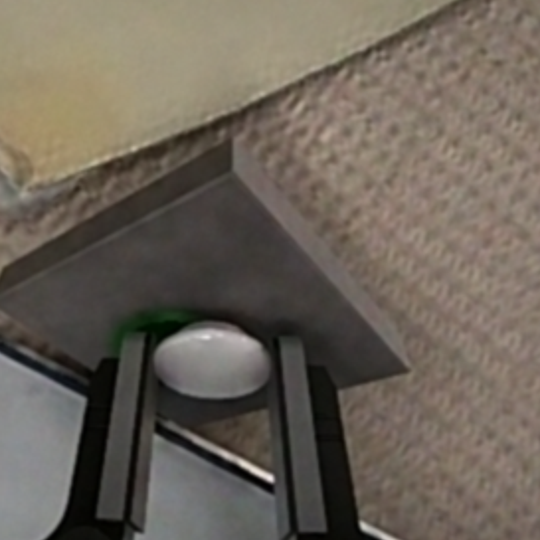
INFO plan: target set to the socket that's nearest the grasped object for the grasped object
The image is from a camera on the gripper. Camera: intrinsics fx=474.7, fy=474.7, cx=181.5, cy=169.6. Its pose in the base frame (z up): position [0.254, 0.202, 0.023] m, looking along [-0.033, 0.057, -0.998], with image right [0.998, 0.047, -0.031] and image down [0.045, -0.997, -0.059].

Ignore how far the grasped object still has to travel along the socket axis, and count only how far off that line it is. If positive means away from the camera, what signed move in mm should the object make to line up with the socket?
+11.5 mm

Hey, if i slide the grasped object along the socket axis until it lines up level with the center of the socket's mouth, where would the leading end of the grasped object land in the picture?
[212, 333]

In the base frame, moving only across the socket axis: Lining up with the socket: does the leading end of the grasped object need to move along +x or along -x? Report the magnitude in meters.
-x, 0.0086 m

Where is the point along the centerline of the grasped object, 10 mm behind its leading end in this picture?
[211, 380]

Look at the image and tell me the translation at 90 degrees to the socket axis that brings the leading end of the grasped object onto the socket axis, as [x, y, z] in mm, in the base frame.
[-8.6, -8.3, -7.9]

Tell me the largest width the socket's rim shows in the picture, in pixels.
111 px

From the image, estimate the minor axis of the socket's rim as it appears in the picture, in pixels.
59 px

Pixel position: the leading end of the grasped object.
[212, 343]

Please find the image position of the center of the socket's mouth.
[179, 353]

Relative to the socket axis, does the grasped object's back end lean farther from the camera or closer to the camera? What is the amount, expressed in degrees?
0°

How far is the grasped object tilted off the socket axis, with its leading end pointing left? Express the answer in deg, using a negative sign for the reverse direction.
2

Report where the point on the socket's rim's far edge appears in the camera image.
[178, 381]

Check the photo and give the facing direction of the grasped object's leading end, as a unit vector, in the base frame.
[0.01, 0.67, -0.74]
